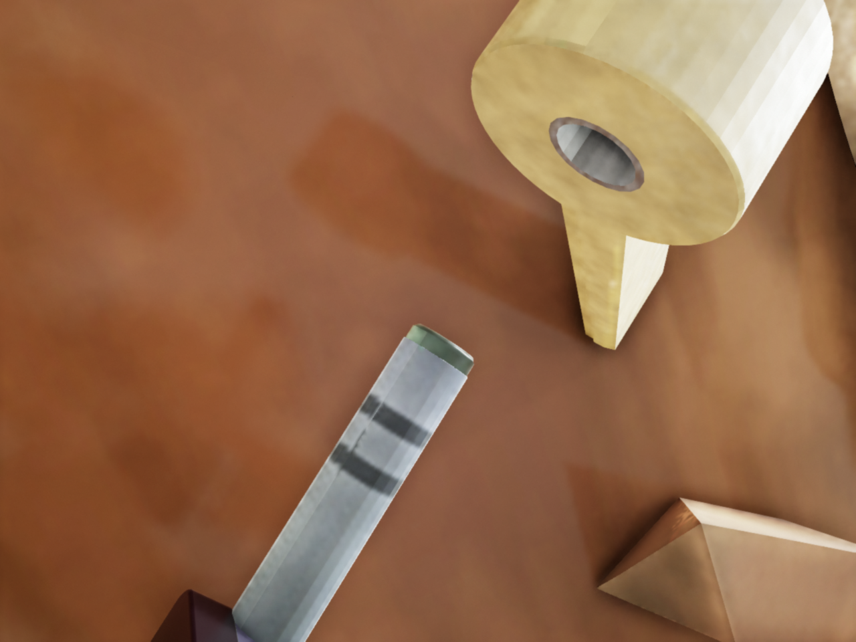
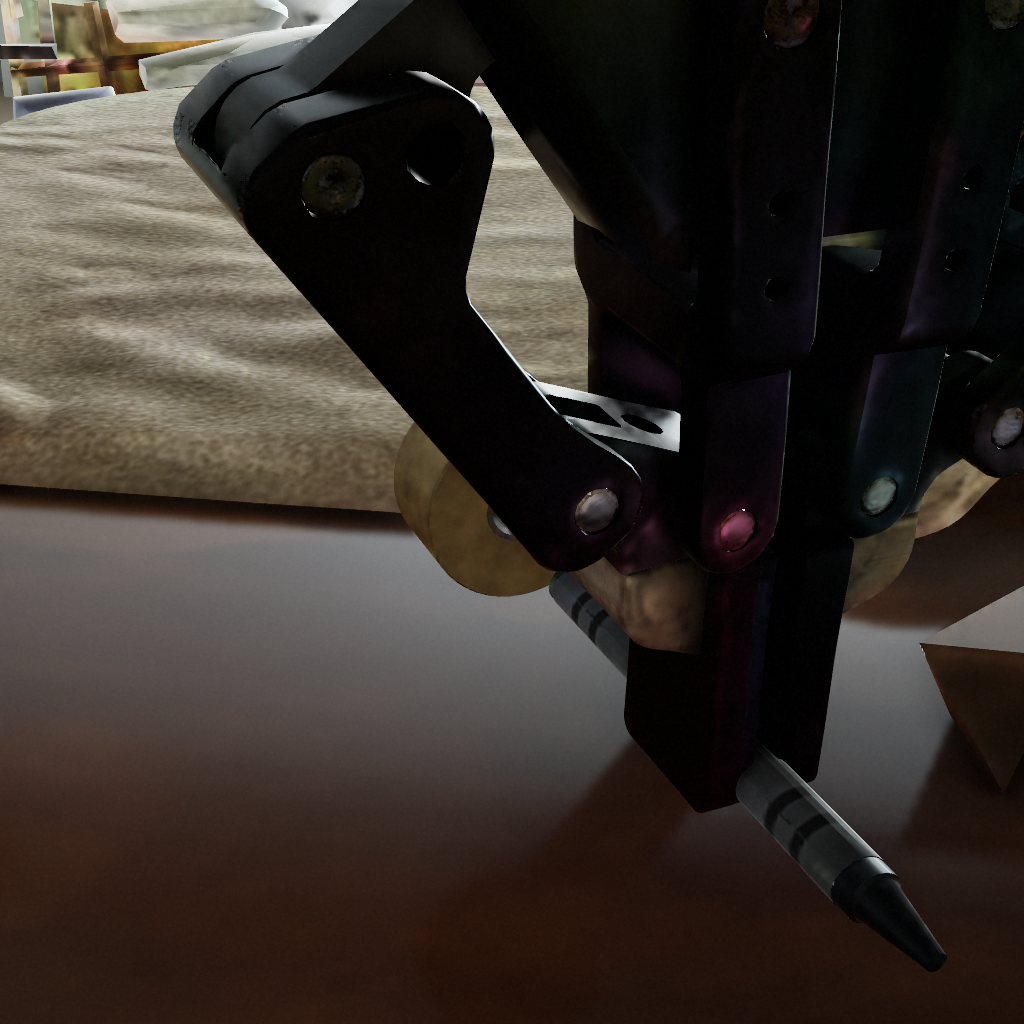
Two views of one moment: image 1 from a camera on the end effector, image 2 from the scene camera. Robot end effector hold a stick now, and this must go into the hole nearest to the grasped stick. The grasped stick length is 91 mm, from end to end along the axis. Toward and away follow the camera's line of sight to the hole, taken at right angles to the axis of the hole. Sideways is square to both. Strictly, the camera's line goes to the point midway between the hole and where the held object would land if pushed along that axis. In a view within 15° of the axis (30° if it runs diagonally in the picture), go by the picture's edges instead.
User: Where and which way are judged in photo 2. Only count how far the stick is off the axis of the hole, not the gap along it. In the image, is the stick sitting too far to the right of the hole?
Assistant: No
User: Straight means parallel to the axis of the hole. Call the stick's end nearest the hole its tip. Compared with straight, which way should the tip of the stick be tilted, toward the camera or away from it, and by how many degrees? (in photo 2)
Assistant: Away from the camera, 5°
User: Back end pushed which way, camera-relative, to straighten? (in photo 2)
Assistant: Toward the camera.
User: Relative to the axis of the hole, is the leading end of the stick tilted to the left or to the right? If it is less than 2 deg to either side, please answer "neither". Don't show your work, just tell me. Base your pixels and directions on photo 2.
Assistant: neither
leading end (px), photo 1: (446, 340)
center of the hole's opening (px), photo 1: (595, 155)
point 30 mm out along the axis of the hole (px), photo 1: (446, 381)
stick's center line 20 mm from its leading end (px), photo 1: (342, 506)
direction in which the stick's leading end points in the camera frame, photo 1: [0.53, -0.84, 0.09]
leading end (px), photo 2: (569, 581)
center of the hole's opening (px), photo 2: (520, 510)
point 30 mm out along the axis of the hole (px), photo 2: (592, 585)
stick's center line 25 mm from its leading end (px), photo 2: (646, 662)
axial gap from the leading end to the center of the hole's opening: 26.5 mm
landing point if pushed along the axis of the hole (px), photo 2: (508, 515)
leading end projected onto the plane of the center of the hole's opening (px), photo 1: (577, 143)
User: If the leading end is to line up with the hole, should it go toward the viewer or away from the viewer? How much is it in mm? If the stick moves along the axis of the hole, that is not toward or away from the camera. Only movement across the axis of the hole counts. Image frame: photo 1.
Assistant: away, 0.4 mm
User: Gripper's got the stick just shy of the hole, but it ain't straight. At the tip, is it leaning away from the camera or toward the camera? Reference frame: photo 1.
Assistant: Toward
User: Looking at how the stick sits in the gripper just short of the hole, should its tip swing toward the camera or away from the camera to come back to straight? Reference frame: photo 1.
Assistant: Its tip should swing 4° away from the camera.
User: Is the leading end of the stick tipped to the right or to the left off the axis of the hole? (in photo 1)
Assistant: left
